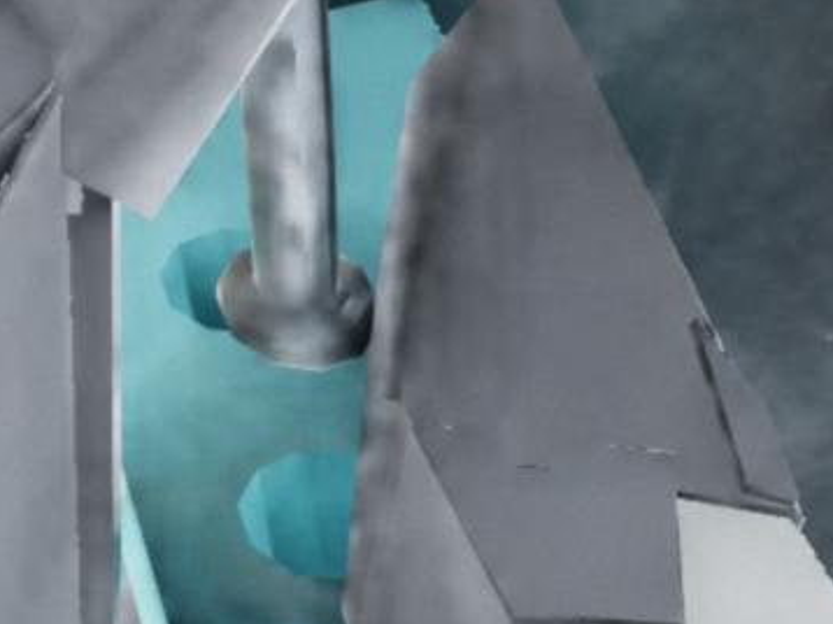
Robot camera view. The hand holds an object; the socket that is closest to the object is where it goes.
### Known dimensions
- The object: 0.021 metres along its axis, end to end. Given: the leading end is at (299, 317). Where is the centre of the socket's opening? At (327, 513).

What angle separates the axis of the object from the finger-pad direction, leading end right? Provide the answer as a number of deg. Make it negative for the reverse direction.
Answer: 6
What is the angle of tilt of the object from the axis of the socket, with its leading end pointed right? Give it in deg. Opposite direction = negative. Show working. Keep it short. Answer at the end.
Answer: Leading end at (299, 317)
10 mm back along its center line: (289, 154)
If it were straight, that would be at (274, 151)
The difference has a component of 14.3 px right
At about 22.72 px/mm, that's 14.3 / 22.72 = 0.6 mm
Its rear end leans asin(0.6 / 10) = 3° that way, so its leading end points left
Final answer: -3
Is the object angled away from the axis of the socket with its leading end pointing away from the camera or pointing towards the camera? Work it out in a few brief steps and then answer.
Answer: If it were straight, the object would be seen about 47° from end-on
It's seen about 46° from end-on
Its rear end leans 47 - 46 = 1° towards the camera, so its leading end points away from the camera
Final answer: away
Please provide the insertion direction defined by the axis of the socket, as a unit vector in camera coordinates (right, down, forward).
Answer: [0.08, 0.76, 0.65]
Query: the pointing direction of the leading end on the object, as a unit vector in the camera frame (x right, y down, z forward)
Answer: [0.01, 0.75, 0.66]
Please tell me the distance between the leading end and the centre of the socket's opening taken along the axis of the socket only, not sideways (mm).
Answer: 13.6 mm
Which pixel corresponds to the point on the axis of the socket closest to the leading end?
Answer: (298, 316)
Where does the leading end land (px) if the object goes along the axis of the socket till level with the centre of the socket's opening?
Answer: (328, 514)
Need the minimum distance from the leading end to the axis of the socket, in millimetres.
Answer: 0.1 mm
